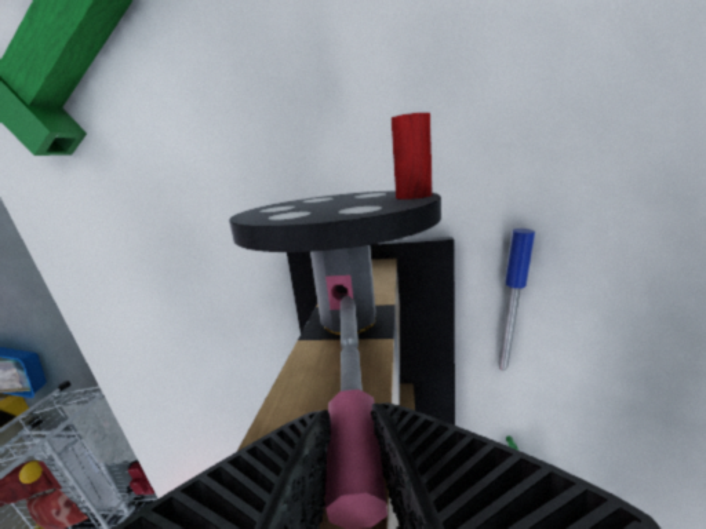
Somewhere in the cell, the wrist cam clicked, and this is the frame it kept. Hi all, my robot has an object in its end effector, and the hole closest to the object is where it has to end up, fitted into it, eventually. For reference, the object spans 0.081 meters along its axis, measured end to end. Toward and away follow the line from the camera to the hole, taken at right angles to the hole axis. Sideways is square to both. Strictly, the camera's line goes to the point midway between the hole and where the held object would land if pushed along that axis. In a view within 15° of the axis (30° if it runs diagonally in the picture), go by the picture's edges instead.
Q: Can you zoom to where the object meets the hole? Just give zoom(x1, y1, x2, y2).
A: zoom(270, 230, 410, 370)
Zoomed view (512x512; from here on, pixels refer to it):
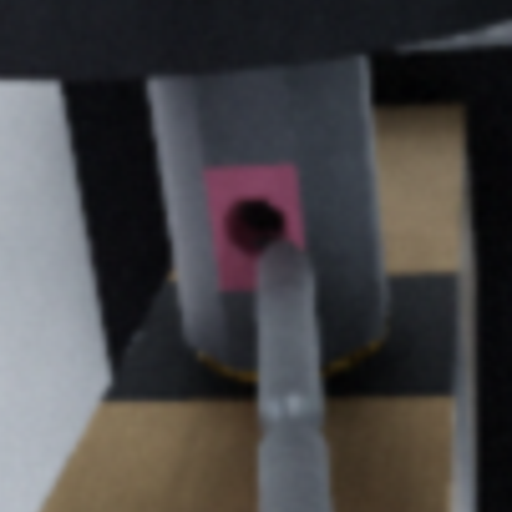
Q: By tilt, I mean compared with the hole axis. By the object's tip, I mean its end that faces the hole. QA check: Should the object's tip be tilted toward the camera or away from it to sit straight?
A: The tip should be tilted 2° away from the camera.
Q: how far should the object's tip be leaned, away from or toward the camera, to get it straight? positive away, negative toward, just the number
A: +2°
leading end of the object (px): (283, 250)
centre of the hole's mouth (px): (256, 228)
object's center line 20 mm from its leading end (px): (288, 353)
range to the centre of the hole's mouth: 14.2 cm
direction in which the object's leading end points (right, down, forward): [-0.04, -0.43, 0.90]
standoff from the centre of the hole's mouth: 5 mm
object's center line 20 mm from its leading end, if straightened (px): (252, 334)
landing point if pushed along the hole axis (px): (289, 233)
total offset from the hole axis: 4 mm
